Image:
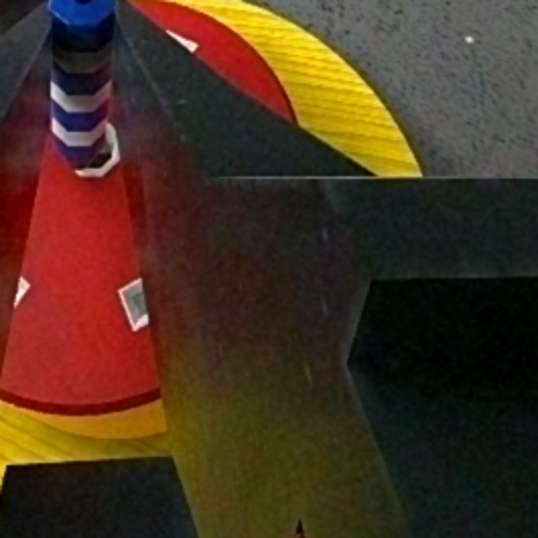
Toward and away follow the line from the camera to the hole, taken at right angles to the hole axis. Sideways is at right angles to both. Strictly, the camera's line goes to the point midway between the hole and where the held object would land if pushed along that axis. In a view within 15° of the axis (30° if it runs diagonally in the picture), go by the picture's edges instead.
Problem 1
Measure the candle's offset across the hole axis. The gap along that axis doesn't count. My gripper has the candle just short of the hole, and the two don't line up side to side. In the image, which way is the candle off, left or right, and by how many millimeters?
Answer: Left, 4.7 mm

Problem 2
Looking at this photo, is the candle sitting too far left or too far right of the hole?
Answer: It's sitting too far left.

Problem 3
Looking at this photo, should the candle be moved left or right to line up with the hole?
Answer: It should be moved right.

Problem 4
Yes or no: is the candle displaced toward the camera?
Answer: Yes

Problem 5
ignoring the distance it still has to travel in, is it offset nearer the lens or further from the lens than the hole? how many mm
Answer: nearer the lens, 1.4 mm

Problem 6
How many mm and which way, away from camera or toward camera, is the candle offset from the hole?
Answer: 1.4 mm toward the camera.

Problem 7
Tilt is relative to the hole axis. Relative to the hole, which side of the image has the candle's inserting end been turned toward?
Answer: Left

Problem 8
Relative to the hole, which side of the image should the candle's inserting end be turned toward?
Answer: Right

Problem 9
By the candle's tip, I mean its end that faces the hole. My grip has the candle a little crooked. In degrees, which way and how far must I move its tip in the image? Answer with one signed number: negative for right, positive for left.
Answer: -13°
